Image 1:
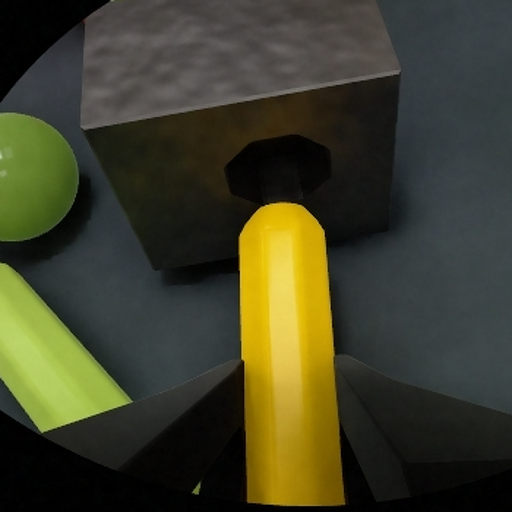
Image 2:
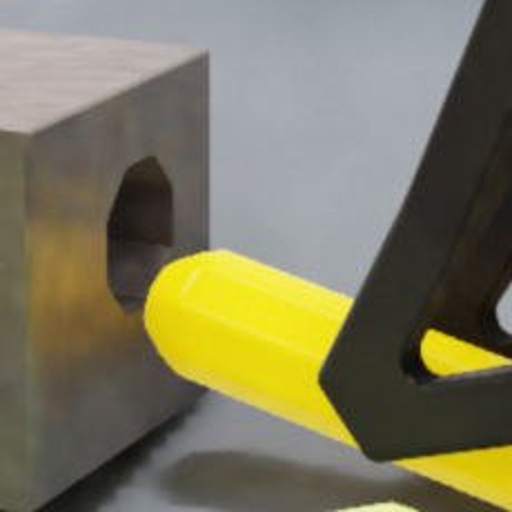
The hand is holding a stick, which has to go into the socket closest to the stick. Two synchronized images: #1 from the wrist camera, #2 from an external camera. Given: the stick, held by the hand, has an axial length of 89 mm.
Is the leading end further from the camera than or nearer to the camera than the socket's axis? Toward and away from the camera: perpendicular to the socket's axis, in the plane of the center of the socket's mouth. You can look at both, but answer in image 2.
further

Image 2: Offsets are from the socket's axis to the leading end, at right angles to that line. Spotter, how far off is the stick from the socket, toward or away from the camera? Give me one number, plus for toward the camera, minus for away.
-1.7 mm

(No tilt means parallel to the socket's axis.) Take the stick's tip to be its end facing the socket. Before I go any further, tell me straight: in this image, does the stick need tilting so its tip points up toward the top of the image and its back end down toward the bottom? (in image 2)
No

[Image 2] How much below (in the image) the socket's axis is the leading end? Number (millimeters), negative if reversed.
8.4

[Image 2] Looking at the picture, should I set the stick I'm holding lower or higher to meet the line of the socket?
higher

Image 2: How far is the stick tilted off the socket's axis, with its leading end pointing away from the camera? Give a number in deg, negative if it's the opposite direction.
3
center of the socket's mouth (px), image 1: (278, 172)
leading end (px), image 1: (281, 212)
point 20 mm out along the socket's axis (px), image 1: (293, 253)
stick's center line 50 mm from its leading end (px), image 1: (293, 463)
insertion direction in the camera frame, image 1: [-0.12, -0.80, 0.59]
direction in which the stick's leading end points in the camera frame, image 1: [-0.03, -0.91, 0.42]
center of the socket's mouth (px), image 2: (140, 235)
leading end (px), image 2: (164, 297)
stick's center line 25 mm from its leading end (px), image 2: (313, 356)
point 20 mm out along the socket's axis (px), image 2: (268, 250)
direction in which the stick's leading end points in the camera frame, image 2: [-0.84, -0.31, 0.44]
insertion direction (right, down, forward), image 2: [-0.91, -0.10, 0.40]
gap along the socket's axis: 4.2 mm
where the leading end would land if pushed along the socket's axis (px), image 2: (138, 293)
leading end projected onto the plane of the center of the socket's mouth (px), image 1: (278, 196)

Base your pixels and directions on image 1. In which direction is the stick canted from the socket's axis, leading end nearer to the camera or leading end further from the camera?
nearer

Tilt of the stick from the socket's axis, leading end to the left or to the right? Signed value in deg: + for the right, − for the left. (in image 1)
7

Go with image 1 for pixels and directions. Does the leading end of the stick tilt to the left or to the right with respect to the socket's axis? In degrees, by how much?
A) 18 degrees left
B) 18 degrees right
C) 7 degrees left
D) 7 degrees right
D
